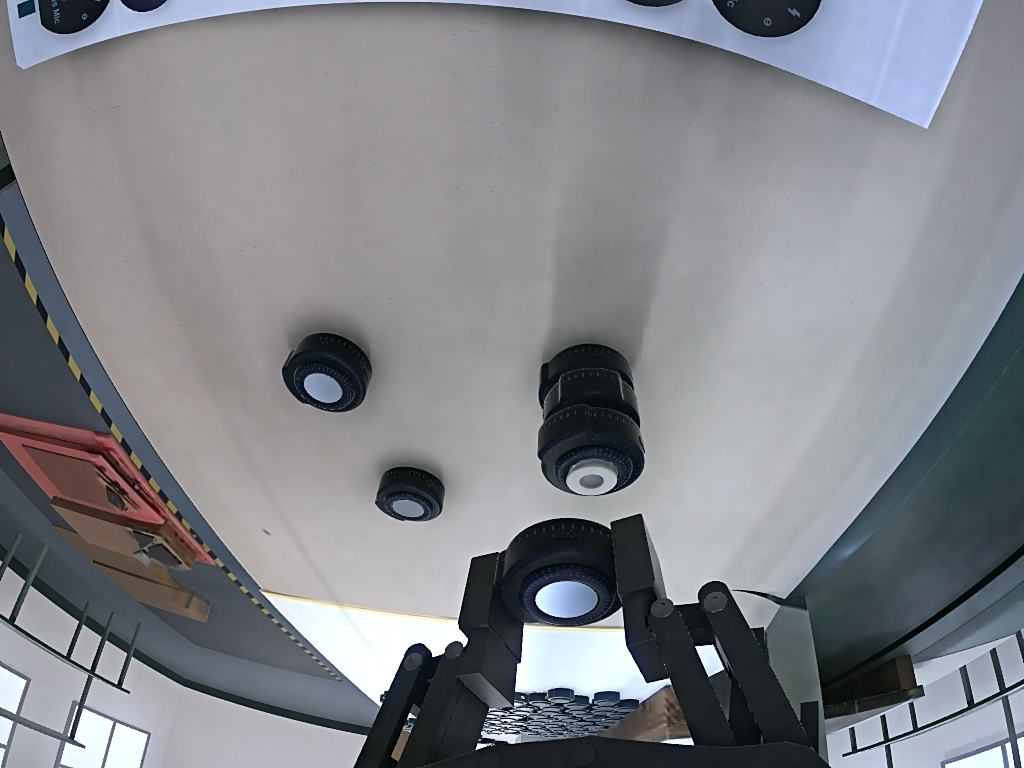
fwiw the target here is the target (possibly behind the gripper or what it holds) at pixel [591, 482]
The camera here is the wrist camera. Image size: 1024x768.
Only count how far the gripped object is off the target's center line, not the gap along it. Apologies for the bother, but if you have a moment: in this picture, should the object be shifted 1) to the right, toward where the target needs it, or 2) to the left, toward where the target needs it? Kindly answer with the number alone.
1
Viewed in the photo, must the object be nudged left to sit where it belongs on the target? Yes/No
No
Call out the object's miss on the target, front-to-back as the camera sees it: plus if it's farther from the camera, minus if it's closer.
-5.8 mm
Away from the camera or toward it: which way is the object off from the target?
toward
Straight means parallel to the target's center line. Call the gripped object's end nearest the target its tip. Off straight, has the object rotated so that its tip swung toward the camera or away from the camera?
Away from the camera
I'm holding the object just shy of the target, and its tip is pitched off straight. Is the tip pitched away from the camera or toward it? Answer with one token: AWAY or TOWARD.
AWAY
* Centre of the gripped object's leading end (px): (563, 561)
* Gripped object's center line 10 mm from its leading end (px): (562, 593)
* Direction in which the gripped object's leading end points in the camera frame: [0.08, -0.49, 0.87]
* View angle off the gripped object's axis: 49 degrees
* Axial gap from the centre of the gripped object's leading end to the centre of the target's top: 27.2 mm
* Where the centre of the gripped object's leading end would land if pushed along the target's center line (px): (564, 470)
